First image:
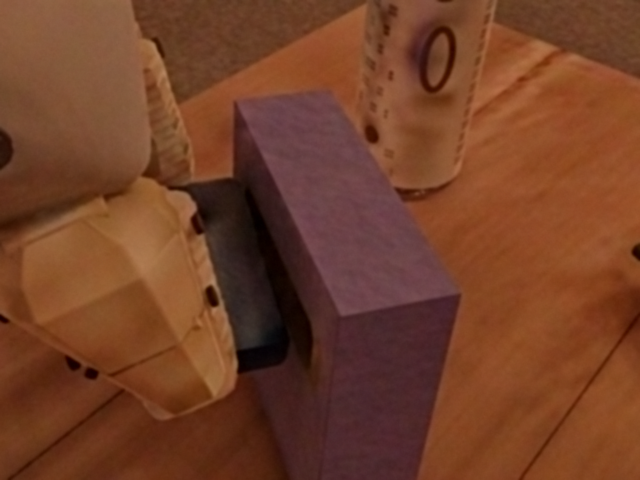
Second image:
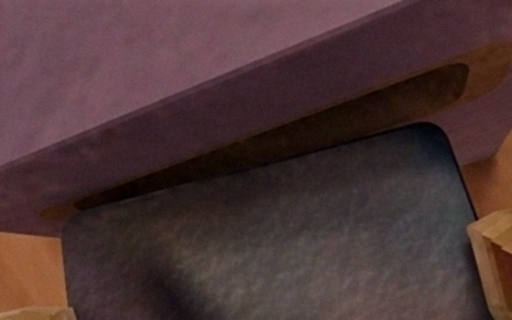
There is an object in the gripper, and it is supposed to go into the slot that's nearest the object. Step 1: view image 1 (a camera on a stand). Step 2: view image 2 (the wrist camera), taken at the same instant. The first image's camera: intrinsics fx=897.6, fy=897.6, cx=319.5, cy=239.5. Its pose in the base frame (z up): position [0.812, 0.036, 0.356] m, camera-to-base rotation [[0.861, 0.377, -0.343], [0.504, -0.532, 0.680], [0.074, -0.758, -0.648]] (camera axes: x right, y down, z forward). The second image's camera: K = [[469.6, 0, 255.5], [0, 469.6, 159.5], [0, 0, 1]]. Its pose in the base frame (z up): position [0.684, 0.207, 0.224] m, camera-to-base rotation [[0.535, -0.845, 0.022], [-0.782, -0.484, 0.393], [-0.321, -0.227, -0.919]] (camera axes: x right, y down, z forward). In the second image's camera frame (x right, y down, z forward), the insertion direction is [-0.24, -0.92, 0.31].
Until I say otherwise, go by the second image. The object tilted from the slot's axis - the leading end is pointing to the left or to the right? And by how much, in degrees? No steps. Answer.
right, 1°
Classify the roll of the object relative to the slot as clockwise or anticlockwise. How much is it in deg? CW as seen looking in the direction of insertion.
clockwise, 11°
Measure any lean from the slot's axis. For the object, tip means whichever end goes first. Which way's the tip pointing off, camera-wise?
Toward the camera.
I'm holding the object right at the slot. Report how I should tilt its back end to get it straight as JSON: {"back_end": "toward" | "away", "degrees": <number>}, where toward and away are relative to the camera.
{"back_end": "toward", "degrees": 2}
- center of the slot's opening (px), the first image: (275, 272)
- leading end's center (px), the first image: (263, 264)
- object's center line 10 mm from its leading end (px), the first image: (237, 269)
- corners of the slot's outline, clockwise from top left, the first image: (245, 179), (314, 331), (309, 378), (244, 224)
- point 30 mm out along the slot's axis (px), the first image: (195, 286)
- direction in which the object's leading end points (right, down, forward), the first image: [0.95, -0.16, 0.25]
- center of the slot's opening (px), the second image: (262, 154)
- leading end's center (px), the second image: (247, 173)
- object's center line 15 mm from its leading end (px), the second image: (263, 242)
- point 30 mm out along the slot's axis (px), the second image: (300, 295)
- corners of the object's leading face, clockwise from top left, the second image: (58, 213), (436, 112), (421, 136), (93, 222)
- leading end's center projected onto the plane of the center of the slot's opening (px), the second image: (243, 158)
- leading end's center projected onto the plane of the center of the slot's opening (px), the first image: (272, 263)
